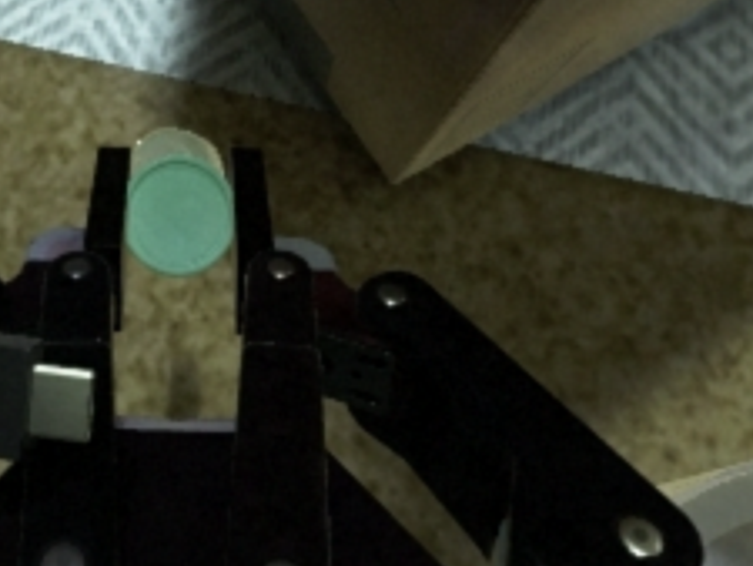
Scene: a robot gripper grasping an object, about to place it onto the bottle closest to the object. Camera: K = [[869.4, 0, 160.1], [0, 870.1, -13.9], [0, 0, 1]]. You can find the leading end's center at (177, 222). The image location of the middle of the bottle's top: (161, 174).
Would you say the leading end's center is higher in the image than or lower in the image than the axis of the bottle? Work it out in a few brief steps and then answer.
Leading end at (177, 222), bottle at (161, 174)
Gap along the axis ≈ 18.1 mm
Pushed straight on, it lands at (182, 230)
Its miss has a component of 56.0 px toward the bottom of the picture
Scale that way ≈ 4.01 px/mm
Offset = 56.0 / 4.01 = 14.0 mm
Answer: lower
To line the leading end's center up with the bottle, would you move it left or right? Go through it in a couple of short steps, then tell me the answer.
Leading end at (177, 222), bottle at (161, 174)
Gap along the axis ≈ 18.1 mm
Pushed straight on, it lands at (182, 230)
Its miss has a component of 20.4 px right
Scale that way ≈ 3.92 px/mm
Offset = 20.4 / 3.92 = 5.2 mm
Answer: left
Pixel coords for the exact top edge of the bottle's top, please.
(161, 137)
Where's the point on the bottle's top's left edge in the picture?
(124, 175)
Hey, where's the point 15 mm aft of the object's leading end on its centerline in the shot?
(178, 215)
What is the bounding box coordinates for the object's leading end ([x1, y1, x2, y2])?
[124, 169, 229, 277]
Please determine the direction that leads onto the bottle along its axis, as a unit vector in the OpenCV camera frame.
[0.08, 0.37, 0.93]
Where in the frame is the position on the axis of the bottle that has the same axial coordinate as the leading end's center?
(155, 162)
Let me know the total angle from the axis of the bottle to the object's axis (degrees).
5
